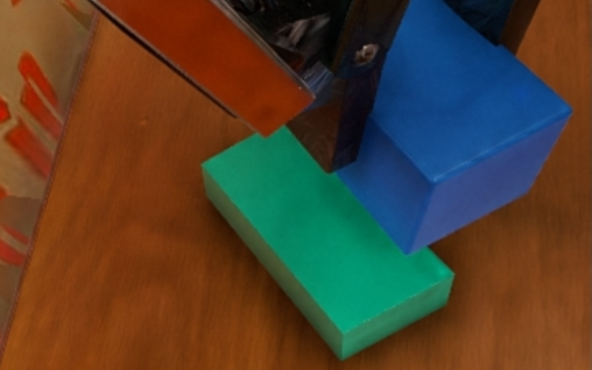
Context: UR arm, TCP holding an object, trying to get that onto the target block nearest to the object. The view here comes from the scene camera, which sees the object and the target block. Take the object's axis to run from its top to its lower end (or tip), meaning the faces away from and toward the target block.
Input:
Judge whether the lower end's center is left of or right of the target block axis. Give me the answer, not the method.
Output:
right

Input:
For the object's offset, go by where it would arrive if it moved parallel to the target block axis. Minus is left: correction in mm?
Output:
-12.2 mm

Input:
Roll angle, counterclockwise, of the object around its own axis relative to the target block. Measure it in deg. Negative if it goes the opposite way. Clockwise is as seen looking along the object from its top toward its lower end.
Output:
-1

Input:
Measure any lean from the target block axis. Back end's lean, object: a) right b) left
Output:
a

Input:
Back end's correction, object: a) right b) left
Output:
b

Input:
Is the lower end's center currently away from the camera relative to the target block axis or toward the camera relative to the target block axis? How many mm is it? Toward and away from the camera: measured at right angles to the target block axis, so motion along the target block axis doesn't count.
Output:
11.3 mm away

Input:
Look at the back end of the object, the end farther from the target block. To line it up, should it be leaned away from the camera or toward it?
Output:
Away

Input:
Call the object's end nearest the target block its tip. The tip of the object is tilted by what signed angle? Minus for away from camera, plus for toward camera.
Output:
-4°

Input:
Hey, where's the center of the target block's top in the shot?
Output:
[316, 213]

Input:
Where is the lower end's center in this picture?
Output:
[379, 130]

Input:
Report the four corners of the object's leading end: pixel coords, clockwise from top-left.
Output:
[250, 75], [356, 19], [530, 193], [405, 258]

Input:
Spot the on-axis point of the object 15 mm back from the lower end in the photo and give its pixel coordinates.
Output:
[389, 89]

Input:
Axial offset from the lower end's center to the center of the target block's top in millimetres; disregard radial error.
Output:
17.8 mm

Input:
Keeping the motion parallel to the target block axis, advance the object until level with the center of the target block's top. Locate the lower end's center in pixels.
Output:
[373, 177]

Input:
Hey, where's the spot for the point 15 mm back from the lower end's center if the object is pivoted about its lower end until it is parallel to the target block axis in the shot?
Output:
[384, 85]
